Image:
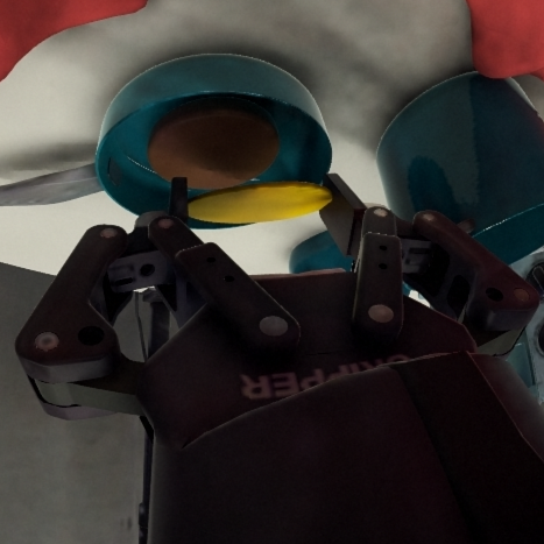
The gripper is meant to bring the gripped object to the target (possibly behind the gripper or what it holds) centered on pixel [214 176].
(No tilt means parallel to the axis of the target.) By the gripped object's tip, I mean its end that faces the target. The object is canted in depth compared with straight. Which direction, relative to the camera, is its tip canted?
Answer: Toward the camera

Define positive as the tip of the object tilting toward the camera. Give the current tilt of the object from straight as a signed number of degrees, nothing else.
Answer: 15

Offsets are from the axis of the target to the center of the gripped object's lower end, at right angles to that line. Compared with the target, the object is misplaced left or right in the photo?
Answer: Right

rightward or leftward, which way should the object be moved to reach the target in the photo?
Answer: leftward

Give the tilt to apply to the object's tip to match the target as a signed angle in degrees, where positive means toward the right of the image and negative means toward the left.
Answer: -2°

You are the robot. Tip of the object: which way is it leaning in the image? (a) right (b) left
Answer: a

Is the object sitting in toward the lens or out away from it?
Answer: in

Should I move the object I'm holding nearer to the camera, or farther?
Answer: I should move it farther.
